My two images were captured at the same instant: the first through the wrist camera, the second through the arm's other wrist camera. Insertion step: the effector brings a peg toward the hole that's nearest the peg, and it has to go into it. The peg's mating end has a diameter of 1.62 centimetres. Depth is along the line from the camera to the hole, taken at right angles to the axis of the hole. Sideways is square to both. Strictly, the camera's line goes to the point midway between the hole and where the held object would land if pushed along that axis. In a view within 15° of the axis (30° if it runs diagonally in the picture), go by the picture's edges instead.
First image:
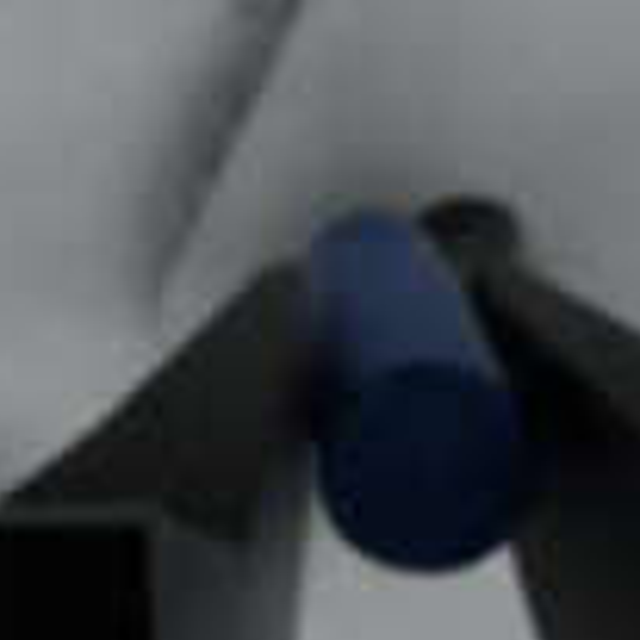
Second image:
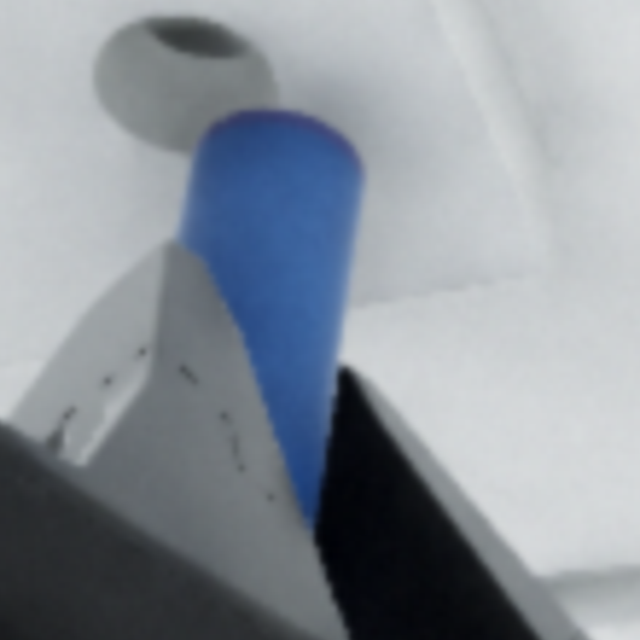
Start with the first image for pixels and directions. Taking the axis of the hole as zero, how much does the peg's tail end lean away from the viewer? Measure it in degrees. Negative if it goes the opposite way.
1
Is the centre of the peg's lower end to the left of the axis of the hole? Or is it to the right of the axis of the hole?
left
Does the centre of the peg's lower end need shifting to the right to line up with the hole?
yes
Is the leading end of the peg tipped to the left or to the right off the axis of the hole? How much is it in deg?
1 degree left
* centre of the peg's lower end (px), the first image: [371, 275]
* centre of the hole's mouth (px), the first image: [468, 267]
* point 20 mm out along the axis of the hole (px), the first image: [501, 321]
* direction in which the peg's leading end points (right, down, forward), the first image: [0.00, -0.12, 0.99]
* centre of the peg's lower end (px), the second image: [279, 170]
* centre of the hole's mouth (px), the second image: [185, 87]
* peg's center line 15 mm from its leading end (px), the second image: [255, 287]
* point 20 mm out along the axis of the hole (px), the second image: [147, 246]
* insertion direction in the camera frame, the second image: [0.10, -0.59, 0.80]
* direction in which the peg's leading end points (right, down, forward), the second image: [0.11, -0.58, 0.81]
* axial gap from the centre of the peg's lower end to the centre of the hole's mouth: 1.9 mm
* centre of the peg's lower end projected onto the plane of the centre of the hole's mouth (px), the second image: [281, 156]
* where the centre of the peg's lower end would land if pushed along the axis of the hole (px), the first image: [370, 271]
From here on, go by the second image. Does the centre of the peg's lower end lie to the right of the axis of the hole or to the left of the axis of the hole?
right
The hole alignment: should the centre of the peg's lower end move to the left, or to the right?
left
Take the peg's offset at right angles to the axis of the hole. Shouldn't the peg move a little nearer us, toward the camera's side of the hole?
Yes
